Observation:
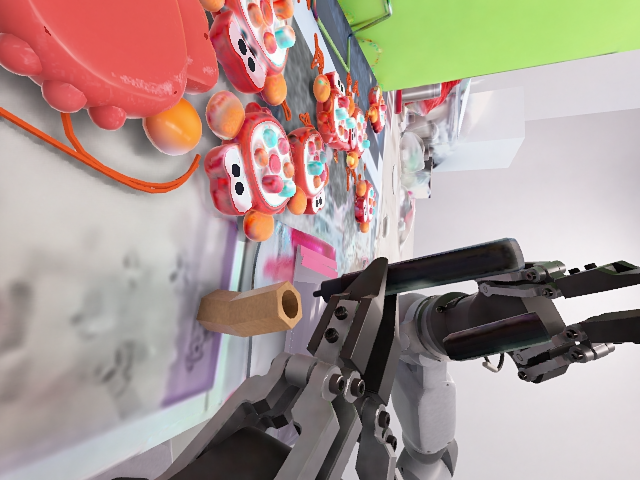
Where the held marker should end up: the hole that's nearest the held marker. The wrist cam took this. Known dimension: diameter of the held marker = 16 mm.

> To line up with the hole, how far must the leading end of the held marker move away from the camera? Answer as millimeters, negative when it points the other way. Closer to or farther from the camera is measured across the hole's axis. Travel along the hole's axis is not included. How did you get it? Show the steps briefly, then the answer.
Leading end at (313, 294), hole at (290, 303)
Gap along the axis ≈ 23.4 mm
Pushed straight in, it lands at (280, 302)
Its miss has a component of 9.7 px closer to the camera
Scale that way ≈ 0.91 px/mm
Offset = 9.7 / 0.91 = 10.7 mm
Answer: 10.7

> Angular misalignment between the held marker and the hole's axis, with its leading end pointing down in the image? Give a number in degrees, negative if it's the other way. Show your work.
Leading end at (313, 294)
50 mm back along its center line: (398, 277)
If it were straight, that would be at (398, 275)
The difference has a component of 1.8 px down in the image
At about 2.03 px/mm, that's 1.8 / 2.03 = 0.9 mm
Its back end leans asin(0.9 / 50) = 1° that way, so its leading end points up in the image
Answer: -1
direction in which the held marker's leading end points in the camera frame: [-0.87, 0.26, 0.41]
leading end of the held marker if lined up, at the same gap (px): (322, 297)
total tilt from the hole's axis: 1 degree
